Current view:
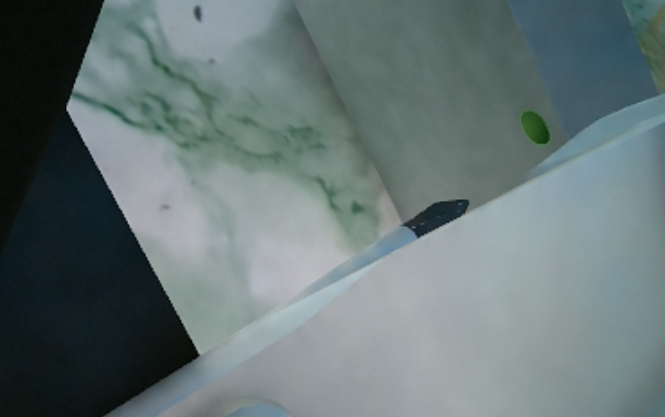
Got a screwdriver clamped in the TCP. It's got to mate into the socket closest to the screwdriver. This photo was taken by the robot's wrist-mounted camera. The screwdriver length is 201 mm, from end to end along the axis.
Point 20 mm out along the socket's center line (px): [451, 184]
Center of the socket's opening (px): [535, 128]
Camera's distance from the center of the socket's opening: 21.1 cm
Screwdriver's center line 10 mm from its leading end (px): [428, 227]
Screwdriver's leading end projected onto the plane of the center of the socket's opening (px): [549, 145]
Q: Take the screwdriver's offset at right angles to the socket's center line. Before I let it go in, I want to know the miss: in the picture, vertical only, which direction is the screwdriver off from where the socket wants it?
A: Down
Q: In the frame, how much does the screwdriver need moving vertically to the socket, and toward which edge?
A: 4.0 mm, toward the top edge
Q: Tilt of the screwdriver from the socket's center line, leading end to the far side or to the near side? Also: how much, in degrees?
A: 10° to the far side
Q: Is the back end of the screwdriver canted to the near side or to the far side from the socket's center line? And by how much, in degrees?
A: 10° to the near side
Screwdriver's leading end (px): [467, 201]
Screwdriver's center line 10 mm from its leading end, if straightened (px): [423, 231]
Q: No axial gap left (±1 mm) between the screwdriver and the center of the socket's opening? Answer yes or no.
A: No
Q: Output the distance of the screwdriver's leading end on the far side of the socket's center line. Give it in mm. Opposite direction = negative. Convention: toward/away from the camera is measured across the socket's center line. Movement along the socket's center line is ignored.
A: -0.6
